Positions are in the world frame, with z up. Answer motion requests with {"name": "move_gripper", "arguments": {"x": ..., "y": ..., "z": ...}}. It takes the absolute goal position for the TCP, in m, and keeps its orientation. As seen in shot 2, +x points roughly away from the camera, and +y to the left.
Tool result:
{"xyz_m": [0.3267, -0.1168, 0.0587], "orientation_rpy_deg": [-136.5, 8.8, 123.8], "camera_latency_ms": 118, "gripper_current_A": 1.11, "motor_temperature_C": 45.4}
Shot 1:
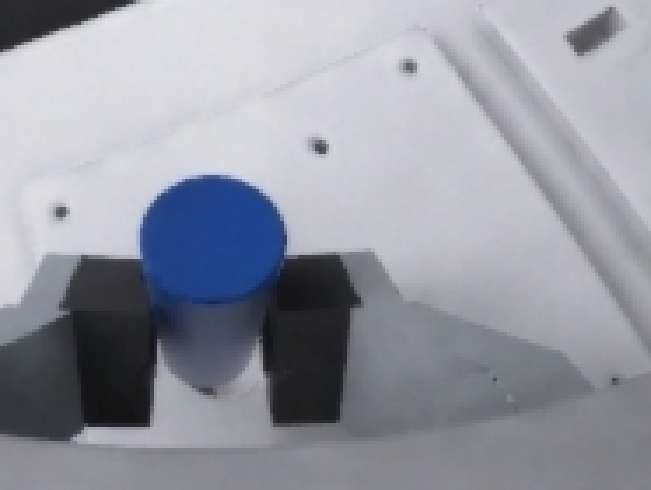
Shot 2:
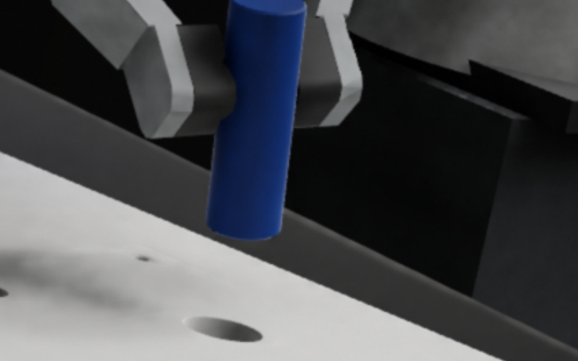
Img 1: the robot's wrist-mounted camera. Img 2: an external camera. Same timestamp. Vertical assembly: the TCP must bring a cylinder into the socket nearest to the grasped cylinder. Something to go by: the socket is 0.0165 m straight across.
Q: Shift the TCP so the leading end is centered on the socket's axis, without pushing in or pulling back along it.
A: {"name": "move_gripper", "arguments": {"x": 0.3263, "y": -0.1171, "z": 0.0587}}
